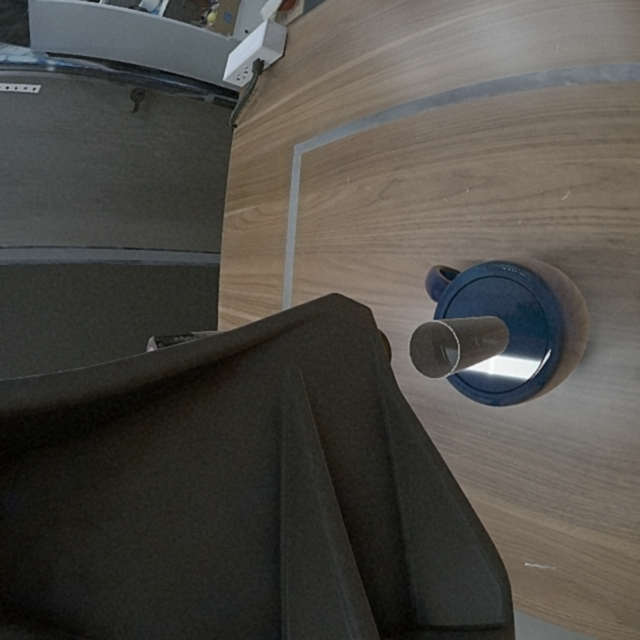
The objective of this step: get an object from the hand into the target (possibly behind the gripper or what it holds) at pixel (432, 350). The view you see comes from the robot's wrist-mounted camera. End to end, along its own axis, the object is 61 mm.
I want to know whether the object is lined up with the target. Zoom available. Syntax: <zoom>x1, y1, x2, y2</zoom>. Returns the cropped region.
<zoom>300, 230, 470, 400</zoom>
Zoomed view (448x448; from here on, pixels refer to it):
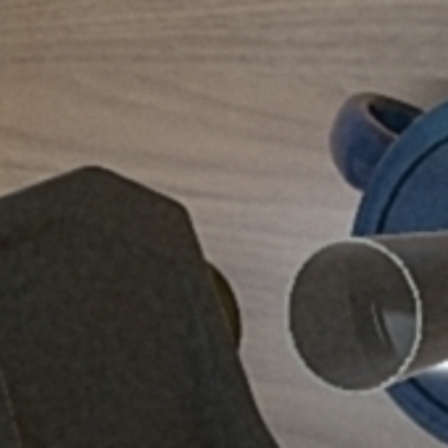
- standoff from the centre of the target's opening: 17 mm
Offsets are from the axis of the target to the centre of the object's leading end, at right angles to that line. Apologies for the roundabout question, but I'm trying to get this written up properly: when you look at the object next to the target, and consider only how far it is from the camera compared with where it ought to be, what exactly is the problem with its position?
It's too far from the camera
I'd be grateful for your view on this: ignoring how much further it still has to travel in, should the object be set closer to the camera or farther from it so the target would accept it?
closer
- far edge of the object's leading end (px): (135, 333)
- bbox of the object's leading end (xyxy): [134, 252, 244, 393]
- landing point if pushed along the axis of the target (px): (274, 308)
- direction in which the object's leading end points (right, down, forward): [0.75, -0.04, 0.66]
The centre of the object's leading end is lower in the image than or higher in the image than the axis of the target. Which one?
higher
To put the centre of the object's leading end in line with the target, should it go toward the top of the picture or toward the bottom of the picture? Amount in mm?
3 mm down
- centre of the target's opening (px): (349, 316)
